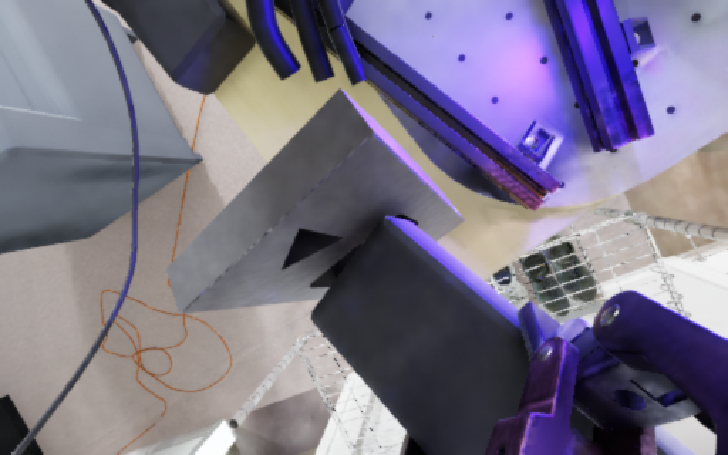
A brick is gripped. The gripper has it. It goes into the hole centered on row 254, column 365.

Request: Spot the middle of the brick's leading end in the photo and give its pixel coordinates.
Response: (357, 264)
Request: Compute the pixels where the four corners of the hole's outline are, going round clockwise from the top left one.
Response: (305, 288), (399, 212), (421, 223), (340, 286)
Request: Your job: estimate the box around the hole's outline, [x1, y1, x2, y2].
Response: [305, 212, 421, 288]
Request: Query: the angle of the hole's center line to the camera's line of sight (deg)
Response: 72
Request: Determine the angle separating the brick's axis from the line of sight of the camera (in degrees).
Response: 72
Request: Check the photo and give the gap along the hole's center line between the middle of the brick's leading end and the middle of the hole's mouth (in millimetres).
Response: 8
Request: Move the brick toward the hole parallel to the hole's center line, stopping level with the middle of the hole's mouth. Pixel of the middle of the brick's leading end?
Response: (349, 251)
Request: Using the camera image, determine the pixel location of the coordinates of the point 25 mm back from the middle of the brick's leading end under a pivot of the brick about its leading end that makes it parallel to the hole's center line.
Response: (382, 307)
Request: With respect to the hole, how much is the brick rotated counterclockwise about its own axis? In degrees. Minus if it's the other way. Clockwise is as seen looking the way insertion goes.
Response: 3
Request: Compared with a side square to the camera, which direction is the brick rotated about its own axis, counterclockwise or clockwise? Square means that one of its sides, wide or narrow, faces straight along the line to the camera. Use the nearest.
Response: Counterclockwise
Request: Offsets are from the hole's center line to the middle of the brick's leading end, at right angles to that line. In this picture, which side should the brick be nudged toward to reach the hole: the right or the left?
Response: It should be nudged toward the right.
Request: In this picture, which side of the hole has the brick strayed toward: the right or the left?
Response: It has strayed toward the left.
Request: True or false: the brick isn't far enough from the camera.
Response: True
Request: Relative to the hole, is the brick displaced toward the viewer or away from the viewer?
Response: Toward the viewer
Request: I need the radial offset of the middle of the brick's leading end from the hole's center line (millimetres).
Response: 20
